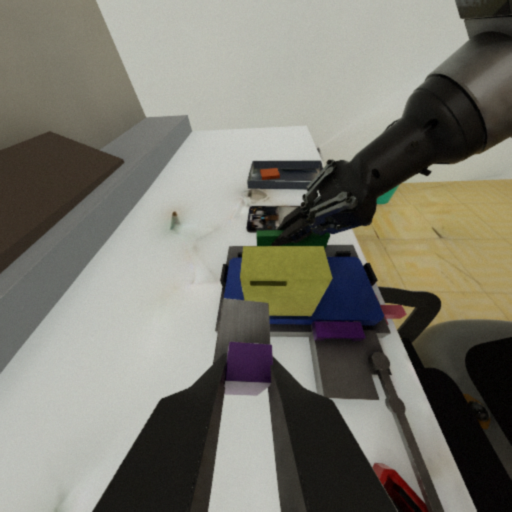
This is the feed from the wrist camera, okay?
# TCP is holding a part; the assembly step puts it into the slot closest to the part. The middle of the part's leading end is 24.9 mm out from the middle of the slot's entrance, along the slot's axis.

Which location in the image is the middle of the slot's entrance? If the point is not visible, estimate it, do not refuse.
(268, 283)
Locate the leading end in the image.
(245, 302)
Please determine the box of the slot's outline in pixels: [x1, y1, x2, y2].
[249, 280, 287, 286]
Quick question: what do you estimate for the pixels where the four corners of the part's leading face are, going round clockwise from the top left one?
(223, 297), (268, 302), (266, 306), (222, 302)
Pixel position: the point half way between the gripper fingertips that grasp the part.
(247, 358)
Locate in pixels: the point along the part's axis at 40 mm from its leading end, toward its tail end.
(241, 382)
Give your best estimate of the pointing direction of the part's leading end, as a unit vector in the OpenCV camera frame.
[0.01, -0.71, 0.70]
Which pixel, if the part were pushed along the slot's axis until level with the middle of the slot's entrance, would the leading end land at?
(248, 268)
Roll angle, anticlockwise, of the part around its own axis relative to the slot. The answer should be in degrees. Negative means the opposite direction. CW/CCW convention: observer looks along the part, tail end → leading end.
-12
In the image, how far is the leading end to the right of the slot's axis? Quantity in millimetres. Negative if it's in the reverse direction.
-15
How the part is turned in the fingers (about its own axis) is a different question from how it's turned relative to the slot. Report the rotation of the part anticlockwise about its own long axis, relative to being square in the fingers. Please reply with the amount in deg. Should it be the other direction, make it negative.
-7
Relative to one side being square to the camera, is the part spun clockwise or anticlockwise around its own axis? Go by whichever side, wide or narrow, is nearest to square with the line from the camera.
Clockwise
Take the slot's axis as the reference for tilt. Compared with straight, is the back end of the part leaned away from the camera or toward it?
Toward the camera
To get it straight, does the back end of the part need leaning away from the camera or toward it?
Away from the camera
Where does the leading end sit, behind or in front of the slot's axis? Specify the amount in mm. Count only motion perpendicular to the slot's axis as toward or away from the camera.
In front, 20 mm
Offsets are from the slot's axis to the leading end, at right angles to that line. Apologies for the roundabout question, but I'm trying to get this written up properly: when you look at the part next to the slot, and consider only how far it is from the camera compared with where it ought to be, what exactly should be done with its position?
Move it farther from the camera
